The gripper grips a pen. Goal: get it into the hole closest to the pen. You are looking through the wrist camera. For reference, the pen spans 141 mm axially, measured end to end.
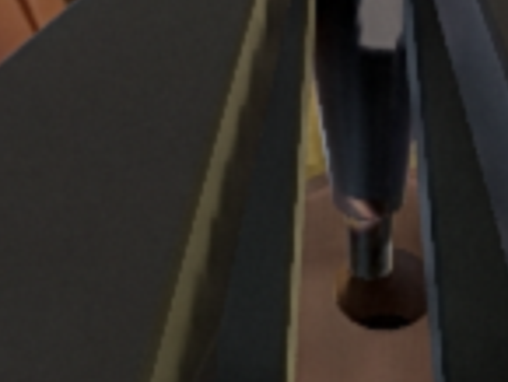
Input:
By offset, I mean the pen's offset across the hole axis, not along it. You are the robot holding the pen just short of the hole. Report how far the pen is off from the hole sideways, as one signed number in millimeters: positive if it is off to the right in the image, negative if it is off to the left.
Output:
-2 mm
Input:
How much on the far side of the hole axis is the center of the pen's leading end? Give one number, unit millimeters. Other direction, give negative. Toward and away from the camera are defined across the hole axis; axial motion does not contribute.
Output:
2
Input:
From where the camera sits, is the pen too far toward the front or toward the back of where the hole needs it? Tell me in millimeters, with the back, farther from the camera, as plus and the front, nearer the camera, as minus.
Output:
+2 mm
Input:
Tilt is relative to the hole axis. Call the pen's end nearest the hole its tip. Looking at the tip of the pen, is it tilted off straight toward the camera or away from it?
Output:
Toward
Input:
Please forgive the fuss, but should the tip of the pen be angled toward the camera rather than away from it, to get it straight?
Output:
No
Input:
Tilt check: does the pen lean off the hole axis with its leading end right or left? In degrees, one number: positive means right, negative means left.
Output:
0
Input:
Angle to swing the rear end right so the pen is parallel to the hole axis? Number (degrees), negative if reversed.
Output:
0
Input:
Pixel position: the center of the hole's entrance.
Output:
(384, 287)
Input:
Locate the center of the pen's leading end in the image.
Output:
(370, 265)
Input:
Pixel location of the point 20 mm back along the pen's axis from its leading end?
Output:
(368, 142)
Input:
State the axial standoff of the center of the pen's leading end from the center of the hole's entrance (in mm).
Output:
3
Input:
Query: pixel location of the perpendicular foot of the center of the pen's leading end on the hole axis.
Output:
(384, 278)
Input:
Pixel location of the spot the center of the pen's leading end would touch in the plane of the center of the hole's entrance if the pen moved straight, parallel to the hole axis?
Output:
(370, 274)
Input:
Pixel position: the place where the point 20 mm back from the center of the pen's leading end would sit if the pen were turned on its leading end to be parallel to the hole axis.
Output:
(367, 175)
